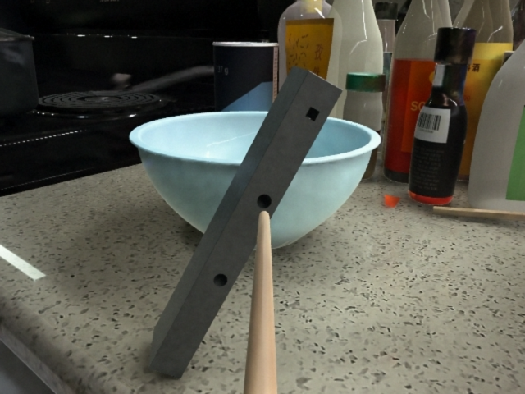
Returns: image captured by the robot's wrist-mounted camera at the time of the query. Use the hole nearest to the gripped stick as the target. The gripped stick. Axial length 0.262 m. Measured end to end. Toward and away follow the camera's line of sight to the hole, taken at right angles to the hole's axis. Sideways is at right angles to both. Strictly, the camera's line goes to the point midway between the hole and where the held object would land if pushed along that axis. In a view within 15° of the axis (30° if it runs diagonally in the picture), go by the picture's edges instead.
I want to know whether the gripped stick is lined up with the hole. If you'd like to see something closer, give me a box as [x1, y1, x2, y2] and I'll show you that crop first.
[210, 160, 320, 270]
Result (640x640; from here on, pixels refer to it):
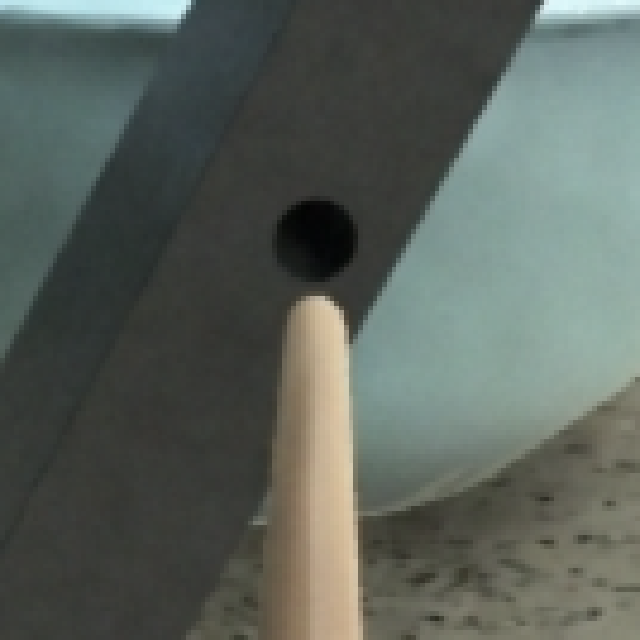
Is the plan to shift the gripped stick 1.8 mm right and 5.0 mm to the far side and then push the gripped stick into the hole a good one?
No. Tilt the gripped stick's back end 8 deg right and 3 deg to the far side, pivoting on its leading end. Then make that move, and push it straight in.
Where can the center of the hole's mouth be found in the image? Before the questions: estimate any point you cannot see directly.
(315, 240)
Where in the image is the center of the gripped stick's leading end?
(315, 314)
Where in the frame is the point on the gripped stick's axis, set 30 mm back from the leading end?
(311, 533)
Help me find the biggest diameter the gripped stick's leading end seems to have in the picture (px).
54 px
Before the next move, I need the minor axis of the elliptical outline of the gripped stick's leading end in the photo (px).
51 px
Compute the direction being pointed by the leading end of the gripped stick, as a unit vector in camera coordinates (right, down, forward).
[0.01, -0.33, 0.94]
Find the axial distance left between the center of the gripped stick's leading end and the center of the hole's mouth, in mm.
23.6 mm
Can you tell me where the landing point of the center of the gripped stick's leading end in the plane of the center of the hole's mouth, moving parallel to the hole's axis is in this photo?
(266, 188)
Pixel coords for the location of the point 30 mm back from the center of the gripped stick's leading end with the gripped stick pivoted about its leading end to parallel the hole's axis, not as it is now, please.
(401, 534)
